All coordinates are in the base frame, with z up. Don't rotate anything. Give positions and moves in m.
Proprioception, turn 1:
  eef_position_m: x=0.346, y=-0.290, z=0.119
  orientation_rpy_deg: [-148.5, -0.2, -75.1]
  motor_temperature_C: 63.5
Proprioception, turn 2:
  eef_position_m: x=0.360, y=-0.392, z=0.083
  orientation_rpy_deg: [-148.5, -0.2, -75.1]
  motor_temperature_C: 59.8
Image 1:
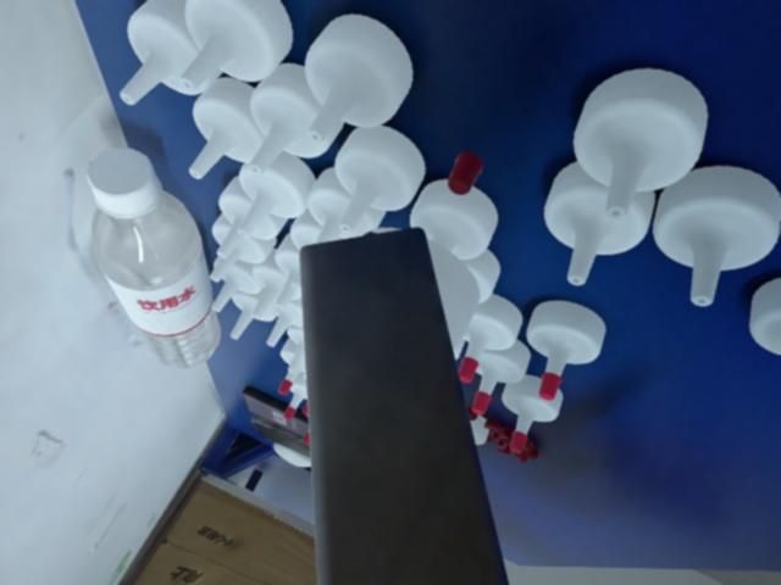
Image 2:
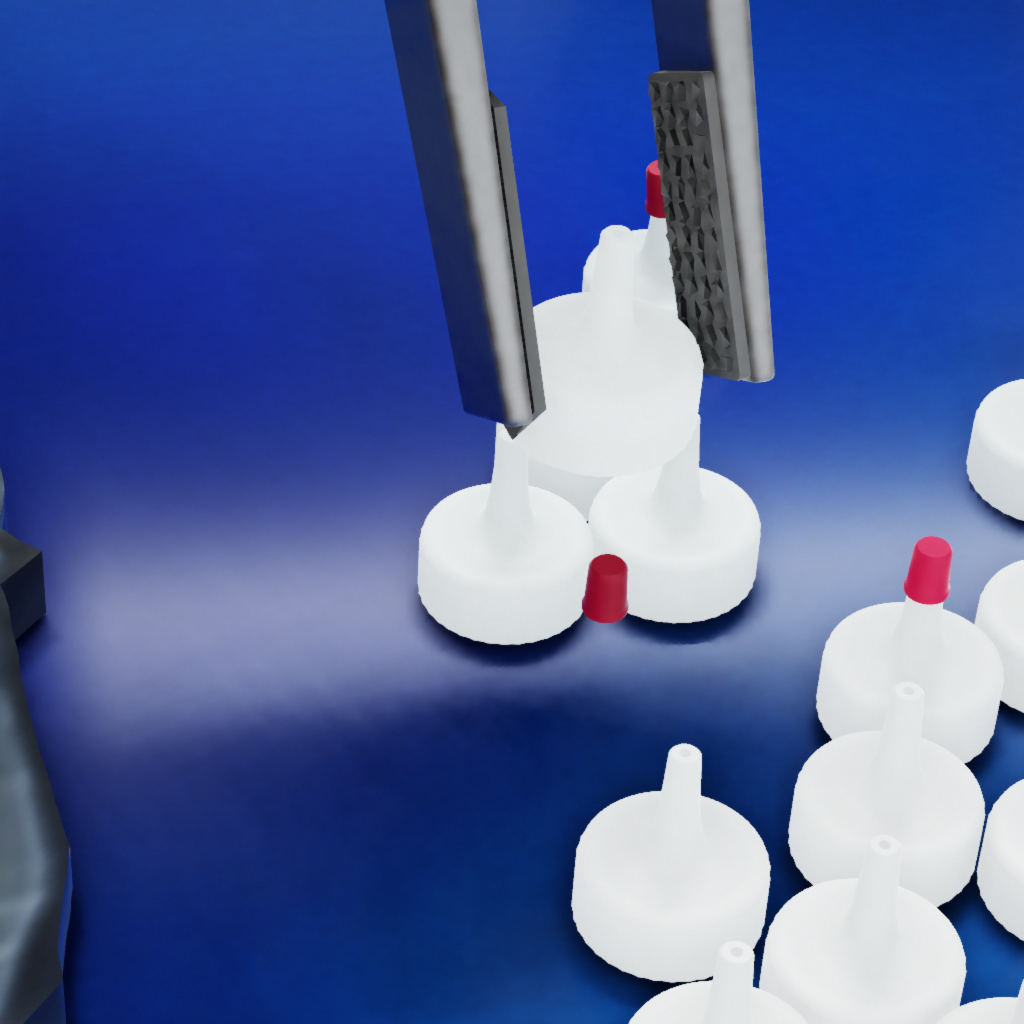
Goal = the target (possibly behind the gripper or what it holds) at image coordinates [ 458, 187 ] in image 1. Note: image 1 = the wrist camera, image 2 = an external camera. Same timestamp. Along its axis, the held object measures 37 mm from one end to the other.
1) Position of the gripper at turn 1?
x=0.346, y=-0.290, z=0.119

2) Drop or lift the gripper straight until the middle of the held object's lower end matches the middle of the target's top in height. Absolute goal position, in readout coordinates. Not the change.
x=0.360, y=-0.392, z=0.049

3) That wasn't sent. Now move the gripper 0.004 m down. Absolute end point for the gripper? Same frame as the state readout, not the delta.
x=0.360, y=-0.392, z=0.079
